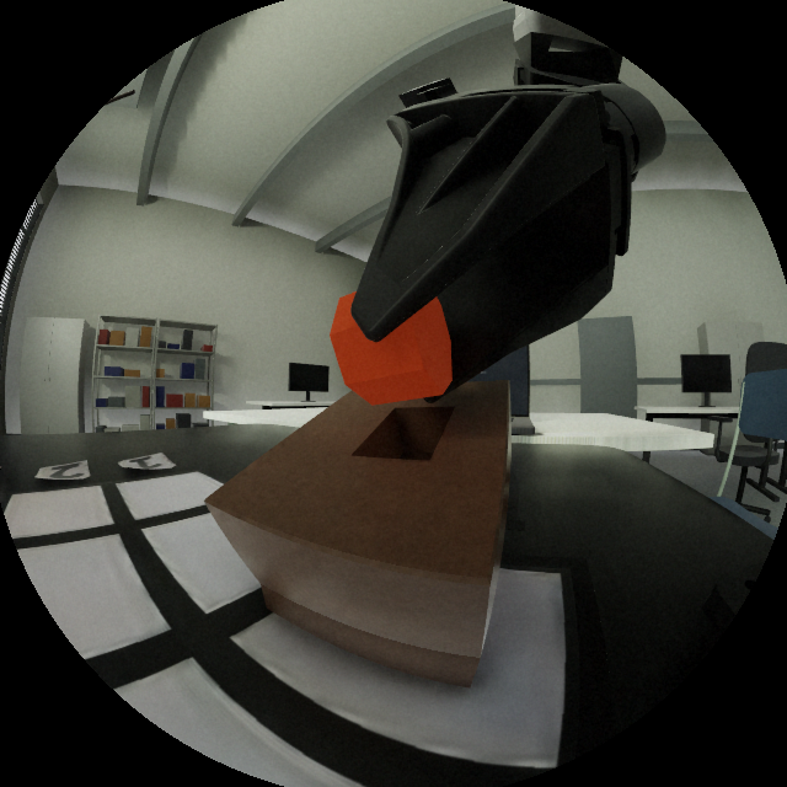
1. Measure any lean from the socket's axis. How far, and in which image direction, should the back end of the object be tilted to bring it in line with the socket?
5° to the right
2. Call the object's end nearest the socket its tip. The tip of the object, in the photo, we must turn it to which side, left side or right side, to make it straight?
left
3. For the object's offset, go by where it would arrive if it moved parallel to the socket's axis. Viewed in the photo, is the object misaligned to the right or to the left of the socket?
Right
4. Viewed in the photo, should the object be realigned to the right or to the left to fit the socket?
Left
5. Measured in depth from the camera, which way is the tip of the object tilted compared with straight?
Toward the camera
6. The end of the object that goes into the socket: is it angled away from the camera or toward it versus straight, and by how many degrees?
Toward the camera, 4°
